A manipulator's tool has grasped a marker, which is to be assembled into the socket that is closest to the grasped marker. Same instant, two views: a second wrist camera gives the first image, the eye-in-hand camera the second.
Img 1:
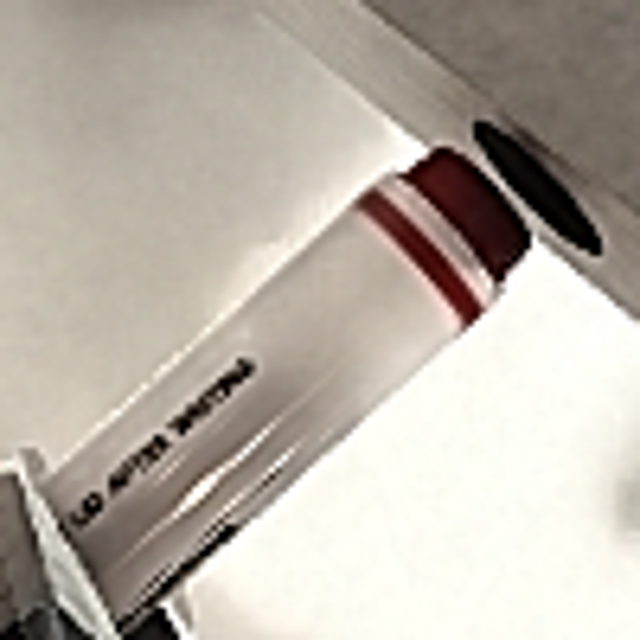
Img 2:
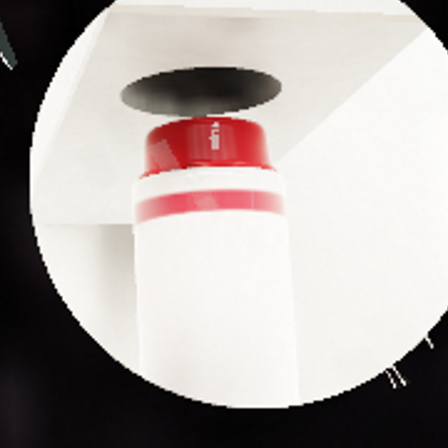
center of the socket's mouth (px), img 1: (536, 188)
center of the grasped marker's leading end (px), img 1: (491, 195)
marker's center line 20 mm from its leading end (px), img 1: (324, 345)
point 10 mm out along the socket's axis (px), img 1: (453, 265)
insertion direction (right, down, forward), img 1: [0.73, -0.68, 0.05]
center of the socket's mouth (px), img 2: (201, 93)
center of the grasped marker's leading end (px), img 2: (205, 129)
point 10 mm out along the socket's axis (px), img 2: (208, 190)
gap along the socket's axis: 2.8 mm
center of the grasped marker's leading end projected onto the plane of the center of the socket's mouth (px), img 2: (204, 103)
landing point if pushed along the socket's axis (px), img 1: (514, 174)
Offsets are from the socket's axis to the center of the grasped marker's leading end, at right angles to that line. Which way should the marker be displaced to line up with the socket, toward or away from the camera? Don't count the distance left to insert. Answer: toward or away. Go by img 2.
toward
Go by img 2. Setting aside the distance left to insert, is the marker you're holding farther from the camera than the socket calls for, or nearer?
Farther
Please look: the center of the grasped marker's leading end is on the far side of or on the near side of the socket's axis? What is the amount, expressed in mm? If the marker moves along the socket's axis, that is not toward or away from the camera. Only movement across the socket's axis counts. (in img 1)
2.6 mm to the far side
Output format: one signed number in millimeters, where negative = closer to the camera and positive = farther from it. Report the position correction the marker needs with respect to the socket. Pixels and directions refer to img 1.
-2.6
